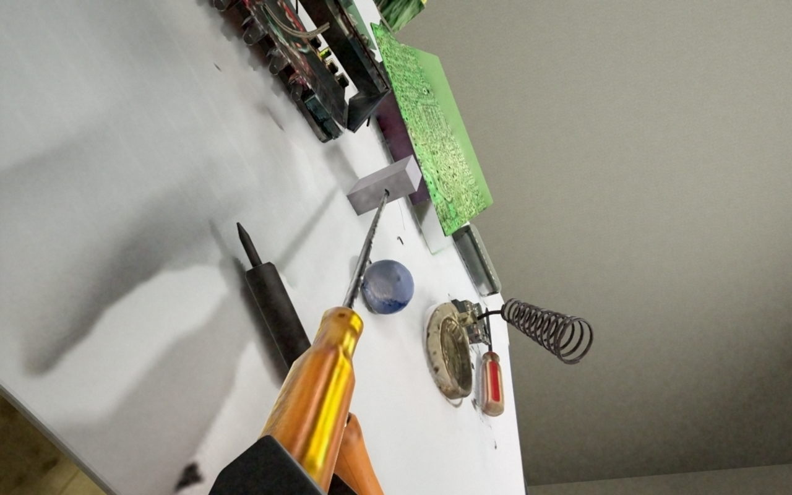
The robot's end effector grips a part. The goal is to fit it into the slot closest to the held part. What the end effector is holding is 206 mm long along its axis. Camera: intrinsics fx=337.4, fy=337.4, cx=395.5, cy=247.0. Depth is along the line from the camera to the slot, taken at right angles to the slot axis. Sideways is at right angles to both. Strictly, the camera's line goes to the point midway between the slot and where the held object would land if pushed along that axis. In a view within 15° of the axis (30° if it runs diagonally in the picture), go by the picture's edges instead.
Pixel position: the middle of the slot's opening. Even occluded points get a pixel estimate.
[387, 192]
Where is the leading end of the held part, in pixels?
[386, 193]
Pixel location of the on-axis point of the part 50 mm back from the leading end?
[374, 228]
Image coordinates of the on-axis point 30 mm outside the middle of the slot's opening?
[379, 208]
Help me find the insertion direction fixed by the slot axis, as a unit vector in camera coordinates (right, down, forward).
[0.16, -0.48, 0.86]
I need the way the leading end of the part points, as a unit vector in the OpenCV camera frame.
[0.13, -0.54, 0.83]
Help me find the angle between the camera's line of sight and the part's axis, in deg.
25 degrees
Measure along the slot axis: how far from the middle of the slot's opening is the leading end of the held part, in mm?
1.6 mm
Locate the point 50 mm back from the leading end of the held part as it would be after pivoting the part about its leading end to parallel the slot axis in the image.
[371, 223]
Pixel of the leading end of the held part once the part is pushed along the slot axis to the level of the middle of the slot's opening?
[387, 193]
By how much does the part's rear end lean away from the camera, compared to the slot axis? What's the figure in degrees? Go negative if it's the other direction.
+2
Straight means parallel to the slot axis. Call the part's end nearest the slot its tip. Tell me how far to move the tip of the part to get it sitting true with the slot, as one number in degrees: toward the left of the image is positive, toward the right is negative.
-3°
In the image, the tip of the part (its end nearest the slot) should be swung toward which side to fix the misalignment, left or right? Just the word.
right
